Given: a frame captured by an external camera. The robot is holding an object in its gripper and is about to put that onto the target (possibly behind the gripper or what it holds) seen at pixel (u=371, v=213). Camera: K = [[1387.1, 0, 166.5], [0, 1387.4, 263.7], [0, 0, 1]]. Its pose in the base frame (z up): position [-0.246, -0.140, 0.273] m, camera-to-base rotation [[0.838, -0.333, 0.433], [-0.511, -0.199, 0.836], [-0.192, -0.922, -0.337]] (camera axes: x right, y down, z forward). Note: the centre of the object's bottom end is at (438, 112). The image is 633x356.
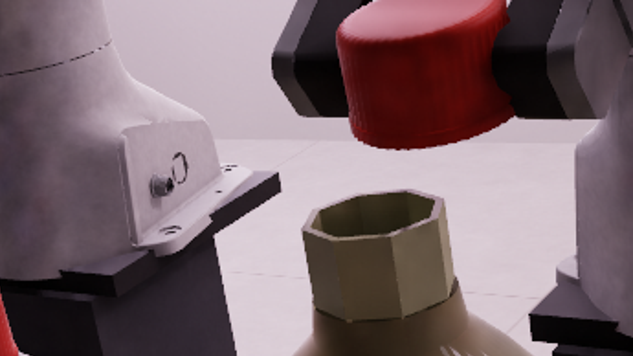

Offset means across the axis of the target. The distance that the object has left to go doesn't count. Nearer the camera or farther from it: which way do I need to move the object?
Nearer the camera.

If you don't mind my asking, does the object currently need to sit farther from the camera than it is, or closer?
closer

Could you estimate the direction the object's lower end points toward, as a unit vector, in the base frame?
[0.12, 0.05, -0.99]

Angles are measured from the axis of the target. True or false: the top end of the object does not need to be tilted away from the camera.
False

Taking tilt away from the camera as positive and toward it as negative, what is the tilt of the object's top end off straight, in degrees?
-6°

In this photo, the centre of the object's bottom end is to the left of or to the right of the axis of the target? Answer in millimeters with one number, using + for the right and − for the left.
13.7

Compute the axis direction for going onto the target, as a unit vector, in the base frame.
[0.00, 0.00, -1.00]

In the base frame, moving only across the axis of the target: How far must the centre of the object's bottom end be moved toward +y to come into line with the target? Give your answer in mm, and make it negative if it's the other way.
0.5

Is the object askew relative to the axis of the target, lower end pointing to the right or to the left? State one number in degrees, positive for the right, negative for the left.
4

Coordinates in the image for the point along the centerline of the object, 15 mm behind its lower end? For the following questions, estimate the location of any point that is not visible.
(422, 32)

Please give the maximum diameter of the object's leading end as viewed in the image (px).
180 px

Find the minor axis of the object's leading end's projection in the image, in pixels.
66 px

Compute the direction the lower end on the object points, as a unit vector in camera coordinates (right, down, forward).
[0.26, 0.87, 0.43]

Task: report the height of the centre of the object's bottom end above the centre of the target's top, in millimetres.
13.4 mm

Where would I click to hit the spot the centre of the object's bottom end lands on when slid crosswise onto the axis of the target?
(360, 140)

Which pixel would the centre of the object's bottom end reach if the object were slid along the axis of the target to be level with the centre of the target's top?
(447, 183)
